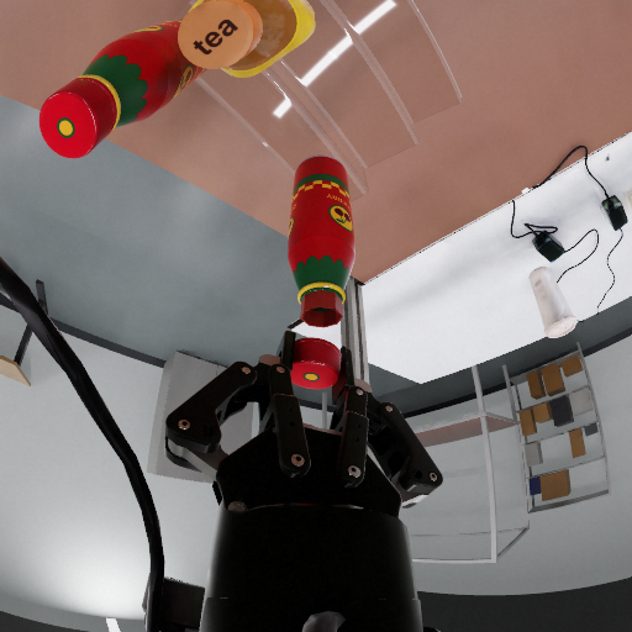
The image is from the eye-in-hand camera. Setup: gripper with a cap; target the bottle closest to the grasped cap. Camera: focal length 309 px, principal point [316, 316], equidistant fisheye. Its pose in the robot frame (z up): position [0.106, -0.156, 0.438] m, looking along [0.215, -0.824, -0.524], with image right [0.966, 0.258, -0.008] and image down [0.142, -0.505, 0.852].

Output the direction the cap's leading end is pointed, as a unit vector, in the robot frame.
[0.14, -0.14, -0.98]
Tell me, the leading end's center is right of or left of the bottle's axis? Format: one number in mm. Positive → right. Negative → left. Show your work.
Leading end at [314, 352], bottle at [321, 317]
Gap along the axis ≈ 27.9 mm
Pushed straight on, it lands at [315, 317]
Its miss has a component of 6.5 px left
Scale that way ≈ 1.4 px/mm
Offset = 6.5 / 1.4 = 4.6 mm
Final answer: -4.6
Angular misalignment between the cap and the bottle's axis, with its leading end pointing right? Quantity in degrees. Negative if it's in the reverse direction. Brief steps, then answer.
Leading end at [314, 352]
10 mm back along its center line: [312, 365]
If it were straight, that would be at [314, 366]
The difference has a component of 1.5 px left
At about 1.53 px/mm, that's 1.5 / 1.53 = 1.0 mm
Its tail end leans asin(1.0 / 10) = 6° that way, so its leading end points right
Final answer: +6
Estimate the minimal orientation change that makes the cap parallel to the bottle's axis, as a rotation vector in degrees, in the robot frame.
[8, 8, 0]
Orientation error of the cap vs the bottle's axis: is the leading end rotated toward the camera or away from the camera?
Away
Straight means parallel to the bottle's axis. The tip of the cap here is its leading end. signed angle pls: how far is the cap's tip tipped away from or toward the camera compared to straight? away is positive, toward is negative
+10°
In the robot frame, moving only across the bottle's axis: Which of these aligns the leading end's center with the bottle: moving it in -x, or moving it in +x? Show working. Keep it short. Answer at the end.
Move right ≈ 4.7 mm, along [0.97, 0.26, 0.00]
Move away from the camera ≈ 0.1 mm, along [0.26, -0.97, 0.00]
x: 4.7 × 0.97 + 0.1 × 0.26 = 4.6 mm
Final answer: +x
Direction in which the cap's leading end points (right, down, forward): [0.11, -0.74, 0.66]
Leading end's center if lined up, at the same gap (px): [321, 353]
